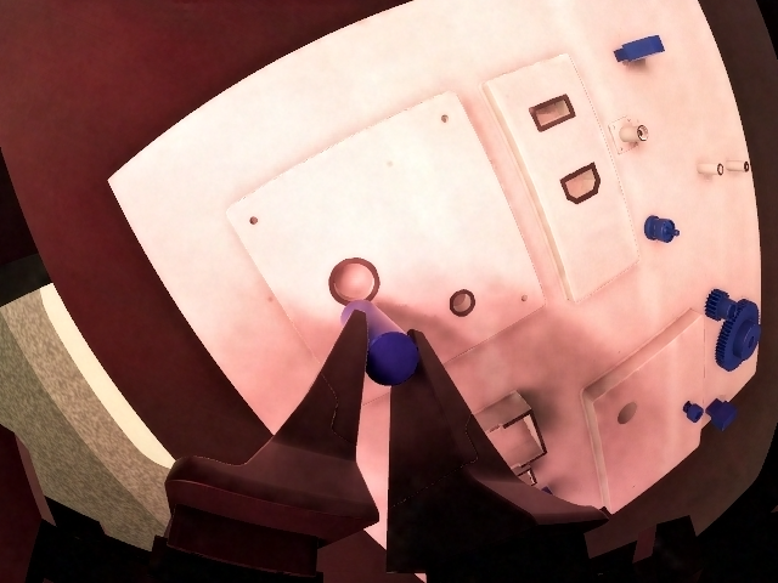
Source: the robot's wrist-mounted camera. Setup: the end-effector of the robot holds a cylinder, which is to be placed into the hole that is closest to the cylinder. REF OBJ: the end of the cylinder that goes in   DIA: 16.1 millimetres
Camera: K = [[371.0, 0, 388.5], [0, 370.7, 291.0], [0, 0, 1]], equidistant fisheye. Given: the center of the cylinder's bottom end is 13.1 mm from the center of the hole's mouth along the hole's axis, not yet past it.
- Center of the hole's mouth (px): [354, 283]
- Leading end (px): [360, 318]
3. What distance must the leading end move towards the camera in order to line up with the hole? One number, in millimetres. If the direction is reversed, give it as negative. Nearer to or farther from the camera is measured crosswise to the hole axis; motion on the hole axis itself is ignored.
11
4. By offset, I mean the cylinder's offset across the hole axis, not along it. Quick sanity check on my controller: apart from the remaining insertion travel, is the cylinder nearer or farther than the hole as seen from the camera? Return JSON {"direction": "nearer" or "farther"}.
{"direction": "farther"}
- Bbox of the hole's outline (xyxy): [334, 263, 374, 302]
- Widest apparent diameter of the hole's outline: 40 px
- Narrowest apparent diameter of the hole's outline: 38 px
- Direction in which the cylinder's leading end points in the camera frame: [-0.25, -0.15, 0.96]
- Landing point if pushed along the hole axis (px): [358, 308]
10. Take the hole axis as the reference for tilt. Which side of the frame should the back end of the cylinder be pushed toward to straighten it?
Left
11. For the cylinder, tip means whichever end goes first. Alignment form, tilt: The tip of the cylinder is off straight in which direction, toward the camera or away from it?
The tip is off straight by 6° away from the camera.
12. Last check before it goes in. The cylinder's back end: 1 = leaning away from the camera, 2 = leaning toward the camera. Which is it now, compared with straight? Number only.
2
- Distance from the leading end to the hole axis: 11 mm
